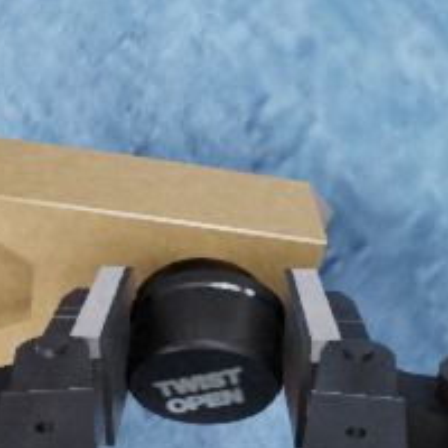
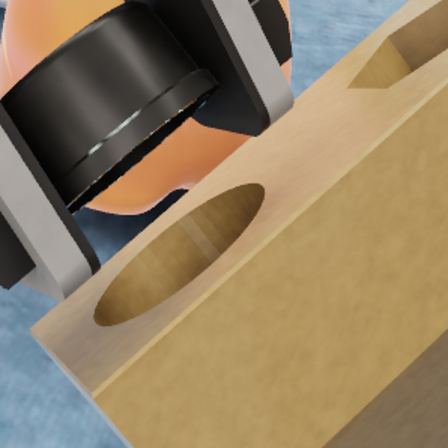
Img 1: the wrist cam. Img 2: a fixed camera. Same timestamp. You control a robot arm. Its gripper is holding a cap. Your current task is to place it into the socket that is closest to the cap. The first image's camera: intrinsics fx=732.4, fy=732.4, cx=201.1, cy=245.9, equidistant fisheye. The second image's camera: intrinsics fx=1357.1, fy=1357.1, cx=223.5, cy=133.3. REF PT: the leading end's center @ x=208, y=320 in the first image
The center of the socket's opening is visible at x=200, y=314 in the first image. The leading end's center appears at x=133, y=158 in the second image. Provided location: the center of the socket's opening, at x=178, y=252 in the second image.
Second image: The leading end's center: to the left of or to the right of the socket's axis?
right

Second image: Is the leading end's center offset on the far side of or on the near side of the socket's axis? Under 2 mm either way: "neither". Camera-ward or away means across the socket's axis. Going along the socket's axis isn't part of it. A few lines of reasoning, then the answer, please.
The second image: leading end at x=133, y=158, socket at x=178, y=252
The first image: leading end at x=208, y=320, socket at x=200, y=314
Let g be the gap along the axis, d the offset away from the second image's camera, and s the offset to the right in the second image
s ≈ 3.5 mm
In the second image it looks 14.6 mm out along the axis: 0.96 g + 0.26 d = 14.6
In the first image it looks 1.2 mm out along the axis: 0.63 g + 0.72 d - 0.28 s = 1.2
Solving: g = 18.9 mm, d = -13.5 mm
Final answer: near side

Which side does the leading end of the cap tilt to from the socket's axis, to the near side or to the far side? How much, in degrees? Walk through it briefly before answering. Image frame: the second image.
If it were straight, the cap would be seen about 79° from end-on
It's seen about 94° from end-on
Its rear end leans 94 - 79 = 15° to the far side, so its leading end points to the near side
Final answer: near side, 15°

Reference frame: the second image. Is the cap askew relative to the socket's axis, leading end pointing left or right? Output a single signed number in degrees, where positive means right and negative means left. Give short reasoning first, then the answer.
Leading end at x=133, y=158
10 mm back along its center line: x=88, y=105
If it were straight, that would be at x=89, y=104
The difference has a component of 1.6 px left
At about 7.0 px/mm, that's 1.6 / 7.0 = 0.2 mm
Its rear end leans asin(0.2 / 10) = 1° that way, so its leading end points right
Final answer: +1
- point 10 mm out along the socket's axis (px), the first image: x=201, y=342
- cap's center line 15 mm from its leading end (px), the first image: x=206, y=381
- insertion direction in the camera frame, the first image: [-0.03, -0.55, 0.83]
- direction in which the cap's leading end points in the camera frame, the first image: [0.03, -0.74, 0.67]
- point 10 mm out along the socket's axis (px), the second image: x=139, y=204
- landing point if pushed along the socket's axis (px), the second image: x=211, y=256
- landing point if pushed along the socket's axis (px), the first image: x=204, y=268

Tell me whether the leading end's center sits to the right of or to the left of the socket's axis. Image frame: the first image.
right

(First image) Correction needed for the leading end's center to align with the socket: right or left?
left

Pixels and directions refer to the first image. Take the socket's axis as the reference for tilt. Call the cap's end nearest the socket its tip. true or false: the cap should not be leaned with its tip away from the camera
false

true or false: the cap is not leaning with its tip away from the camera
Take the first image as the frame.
true
